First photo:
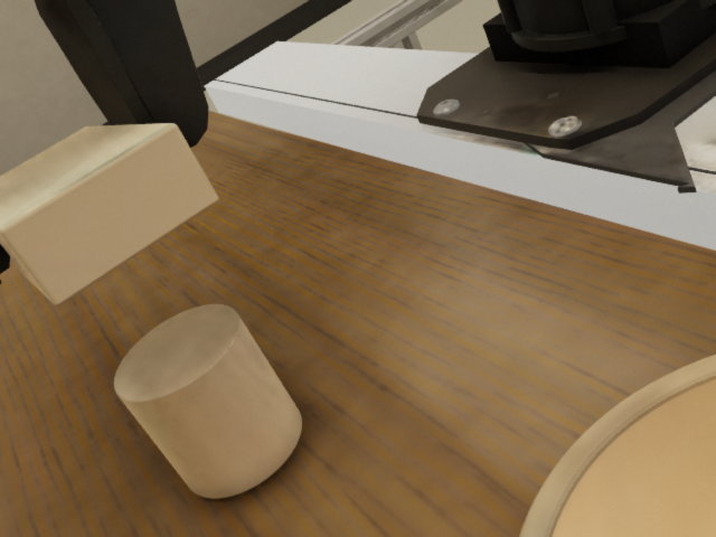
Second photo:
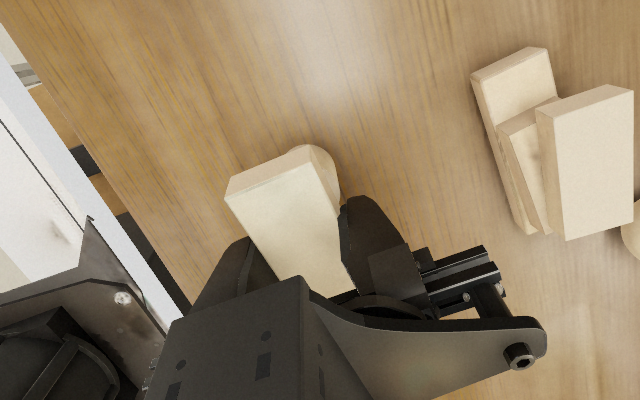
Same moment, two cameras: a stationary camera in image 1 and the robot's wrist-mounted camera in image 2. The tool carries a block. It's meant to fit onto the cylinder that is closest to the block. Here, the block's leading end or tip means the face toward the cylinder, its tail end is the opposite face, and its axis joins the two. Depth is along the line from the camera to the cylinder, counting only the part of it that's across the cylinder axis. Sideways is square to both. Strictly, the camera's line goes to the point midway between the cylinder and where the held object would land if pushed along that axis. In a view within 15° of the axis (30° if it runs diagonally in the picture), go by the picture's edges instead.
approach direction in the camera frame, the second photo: [-0.03, -0.44, 0.90]
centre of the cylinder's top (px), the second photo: (308, 195)
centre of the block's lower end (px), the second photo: (306, 226)
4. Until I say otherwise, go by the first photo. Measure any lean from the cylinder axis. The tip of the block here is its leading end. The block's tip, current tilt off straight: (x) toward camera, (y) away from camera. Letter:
x
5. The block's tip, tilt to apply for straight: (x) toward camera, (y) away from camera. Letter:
y
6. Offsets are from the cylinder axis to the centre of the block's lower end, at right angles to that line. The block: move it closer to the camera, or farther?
Farther
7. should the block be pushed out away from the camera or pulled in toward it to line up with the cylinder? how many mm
pushed out away from the camera, 1.8 mm
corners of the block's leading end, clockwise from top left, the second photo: (229, 177), (309, 143), (370, 268), (303, 291)
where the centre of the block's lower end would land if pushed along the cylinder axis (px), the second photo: (306, 192)
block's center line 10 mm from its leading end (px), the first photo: (66, 185)
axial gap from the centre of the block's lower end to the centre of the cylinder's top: 30.4 mm
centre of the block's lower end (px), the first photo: (97, 231)
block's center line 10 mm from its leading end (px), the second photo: (306, 243)
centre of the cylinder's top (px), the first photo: (175, 349)
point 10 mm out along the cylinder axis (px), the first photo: (150, 312)
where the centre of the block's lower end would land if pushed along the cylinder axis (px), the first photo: (179, 351)
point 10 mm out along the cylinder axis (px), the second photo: (308, 205)
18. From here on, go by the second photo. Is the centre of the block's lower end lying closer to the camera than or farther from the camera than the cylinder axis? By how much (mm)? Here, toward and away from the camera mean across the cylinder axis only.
1.6 mm closer
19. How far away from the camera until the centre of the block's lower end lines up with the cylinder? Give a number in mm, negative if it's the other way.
1.6
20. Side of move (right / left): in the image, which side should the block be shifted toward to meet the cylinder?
Right
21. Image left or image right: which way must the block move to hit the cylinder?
Image right
